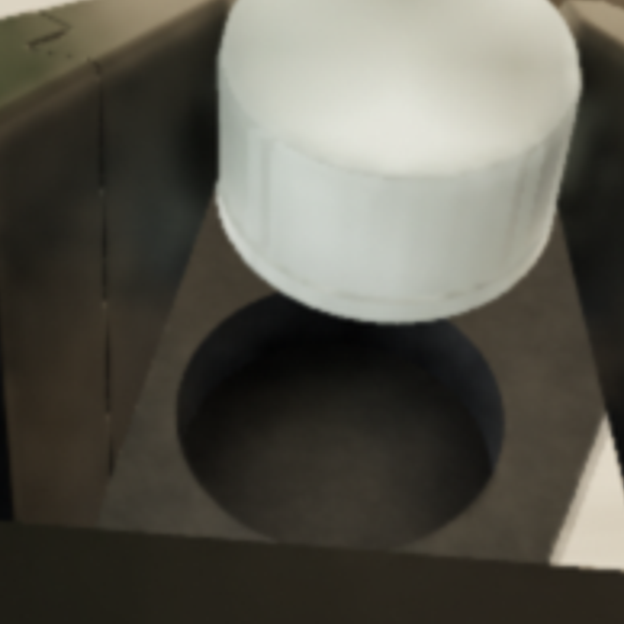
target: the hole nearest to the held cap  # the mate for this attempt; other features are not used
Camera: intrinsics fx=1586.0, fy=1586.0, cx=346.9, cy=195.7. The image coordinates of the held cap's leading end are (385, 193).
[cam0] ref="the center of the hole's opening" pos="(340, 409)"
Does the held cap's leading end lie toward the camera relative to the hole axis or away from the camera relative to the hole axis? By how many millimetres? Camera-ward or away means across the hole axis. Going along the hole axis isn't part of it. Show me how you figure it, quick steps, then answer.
Leading end at (385, 193), hole at (340, 409)
Gap along the axis ≈ 33.1 mm
Pushed straight in, it lands at (364, 397)
Its miss has a component of 14.0 px away from the camera
Scale that way ≈ 7.31 px/mm
Offset = 14.0 / 7.31 = 1.9 mm
Final answer: away, 1.9 mm
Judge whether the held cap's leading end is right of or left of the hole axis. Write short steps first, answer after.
Leading end at (385, 193), hole at (340, 409)
Gap along the axis ≈ 33.1 mm
Pushed straight in, it lands at (364, 397)
Its miss has a component of 22.3 px right
Scale that way ≈ 8.99 px/mm
Offset = 22.3 / 8.99 = 2.5 mm
Final answer: right
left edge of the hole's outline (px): (177, 393)
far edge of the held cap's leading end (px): (395, 78)
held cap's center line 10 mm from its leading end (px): (393, 119)
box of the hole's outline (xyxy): [175, 284, 503, 553]
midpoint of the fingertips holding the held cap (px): (415, 21)
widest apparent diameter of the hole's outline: 329 px
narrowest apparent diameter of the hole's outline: 268 px
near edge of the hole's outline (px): (326, 553)
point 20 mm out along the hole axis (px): (350, 293)
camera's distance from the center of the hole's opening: 17.7 cm
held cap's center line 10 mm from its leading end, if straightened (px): (393, 118)
